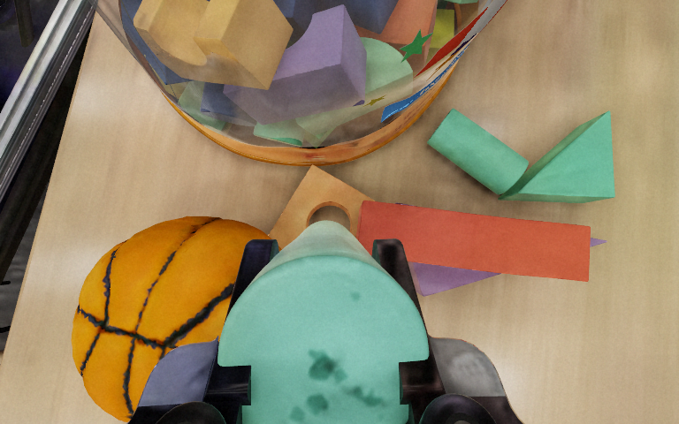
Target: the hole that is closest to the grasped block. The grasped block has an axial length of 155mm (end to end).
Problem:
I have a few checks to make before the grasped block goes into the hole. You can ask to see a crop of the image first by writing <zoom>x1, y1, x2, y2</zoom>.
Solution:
<zoom>250, 140, 430, 320</zoom>
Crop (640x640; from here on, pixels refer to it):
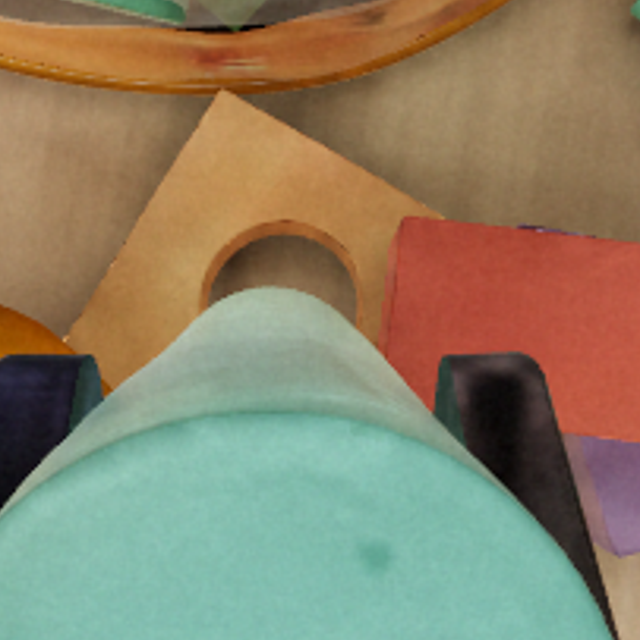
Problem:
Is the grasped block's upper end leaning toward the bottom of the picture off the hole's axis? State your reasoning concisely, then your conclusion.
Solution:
Leading end at (271, 388)
50 mm back along its center line: (269, 431)
If it were straight, that would be at (260, 387)
The difference has a component of 43.8 px toward the bottom of the picture
At about 7.19 px/mm, that's 43.8 / 7.19 = 6.1 mm
Its upper end leans asin(6.1 / 50) = 7° that way, so its leading end points toward the top of the picture
=> yes
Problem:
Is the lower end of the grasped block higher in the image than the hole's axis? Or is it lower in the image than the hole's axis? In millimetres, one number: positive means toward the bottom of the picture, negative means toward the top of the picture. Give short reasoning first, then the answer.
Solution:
Leading end at (271, 388), hole at (282, 305)
Gap along the axis ≈ 52.0 mm
Pushed straight in, it lands at (278, 388)
Its miss has a component of 82.6 px toward the bottom of the picture
Scale that way ≈ 4.37 px/mm
Offset = 82.6 / 4.37 = 18.9 mm
=> 18.9
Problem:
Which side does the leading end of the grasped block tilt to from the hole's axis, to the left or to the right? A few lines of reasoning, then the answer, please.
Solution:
Leading end at (271, 388)
50 mm back along its center line: (269, 431)
If it were straight, that would be at (260, 387)
The difference has a component of 9.5 px to the right
At about 7.16 px/mm, that's 9.5 / 7.16 = 1.3 mm
Its upper end leans asin(1.3 / 50) = 1° that way, so its leading end points to the left
=> left
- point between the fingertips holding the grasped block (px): (266, 427)
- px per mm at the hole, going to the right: 4.4
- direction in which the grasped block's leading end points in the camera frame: [-0.04, -0.01, 1.00]
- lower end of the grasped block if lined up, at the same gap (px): (275, 285)
